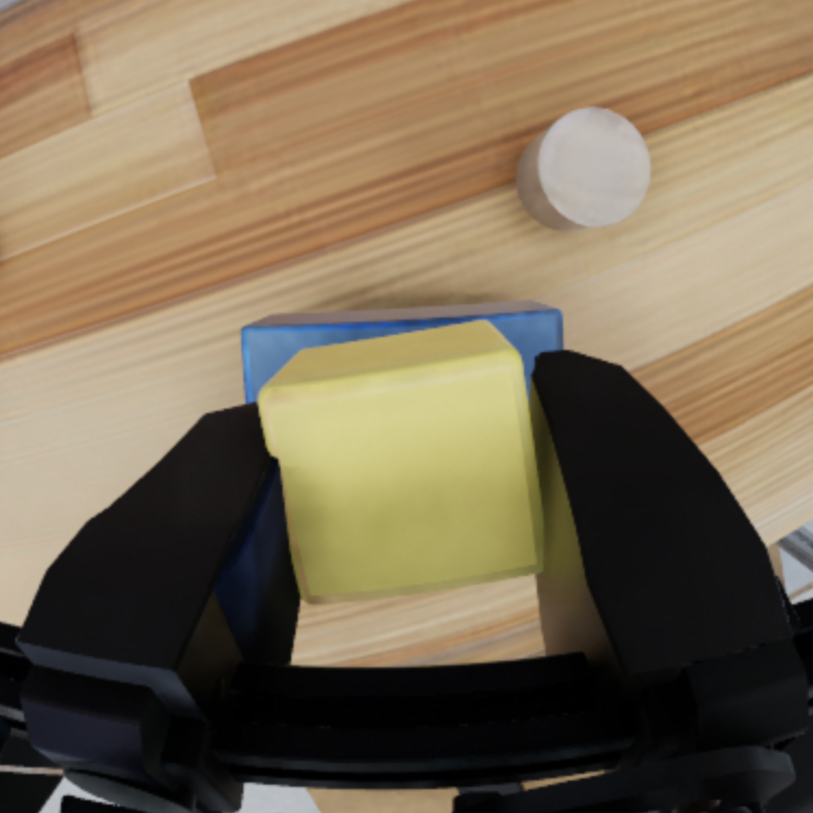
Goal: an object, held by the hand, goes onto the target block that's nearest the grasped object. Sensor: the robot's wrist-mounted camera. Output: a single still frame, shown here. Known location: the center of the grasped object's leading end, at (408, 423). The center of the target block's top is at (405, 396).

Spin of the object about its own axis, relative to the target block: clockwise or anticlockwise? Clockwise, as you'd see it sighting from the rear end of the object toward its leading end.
anticlockwise
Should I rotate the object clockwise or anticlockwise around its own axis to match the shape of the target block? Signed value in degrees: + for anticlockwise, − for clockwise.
-6
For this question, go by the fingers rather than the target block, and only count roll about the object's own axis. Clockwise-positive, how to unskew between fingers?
+7°
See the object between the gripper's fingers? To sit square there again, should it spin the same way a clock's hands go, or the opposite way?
It should spin the same way as a clock's hands, by 7°.
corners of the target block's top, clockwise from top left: (238, 325), (564, 307), (567, 455), (249, 472)
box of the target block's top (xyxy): [238, 307, 567, 472]
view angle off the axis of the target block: 12°
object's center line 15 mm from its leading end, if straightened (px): (409, 450)
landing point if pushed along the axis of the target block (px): (407, 398)
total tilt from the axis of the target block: 1°
